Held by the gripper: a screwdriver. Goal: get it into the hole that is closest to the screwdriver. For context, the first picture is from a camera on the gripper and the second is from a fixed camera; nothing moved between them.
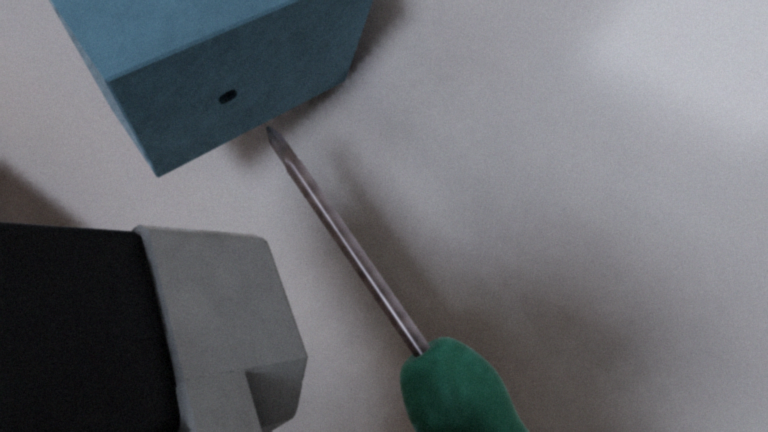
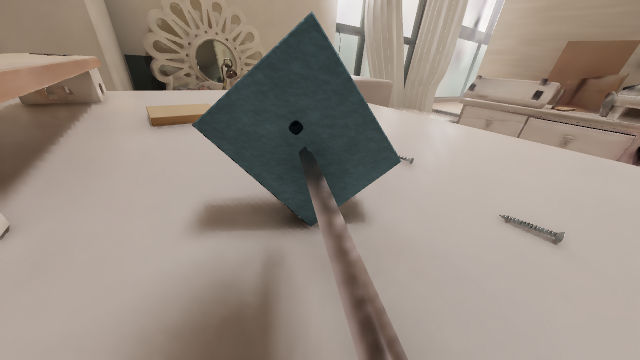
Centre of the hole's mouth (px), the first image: (227, 96)
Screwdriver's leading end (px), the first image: (267, 127)
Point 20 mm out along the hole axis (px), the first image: (268, 155)
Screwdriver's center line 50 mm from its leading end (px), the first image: (369, 273)
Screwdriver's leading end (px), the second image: (303, 148)
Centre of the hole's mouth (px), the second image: (296, 127)
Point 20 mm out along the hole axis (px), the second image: (300, 144)
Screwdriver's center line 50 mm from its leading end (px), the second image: (341, 248)
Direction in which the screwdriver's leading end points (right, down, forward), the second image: [-0.19, -0.47, 0.86]
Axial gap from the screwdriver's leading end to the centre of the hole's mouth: 12.3 mm
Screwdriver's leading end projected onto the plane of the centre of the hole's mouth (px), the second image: (300, 138)
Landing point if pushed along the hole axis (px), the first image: (242, 92)
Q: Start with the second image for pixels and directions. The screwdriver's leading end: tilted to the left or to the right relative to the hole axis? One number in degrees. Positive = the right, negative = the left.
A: -1
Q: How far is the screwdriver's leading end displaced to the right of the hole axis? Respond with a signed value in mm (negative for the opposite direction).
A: +0.5
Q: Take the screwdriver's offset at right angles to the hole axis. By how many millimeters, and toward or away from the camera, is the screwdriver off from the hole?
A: 4.9 mm away from the camera.
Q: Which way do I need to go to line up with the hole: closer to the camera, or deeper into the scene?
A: Closer to the camera.
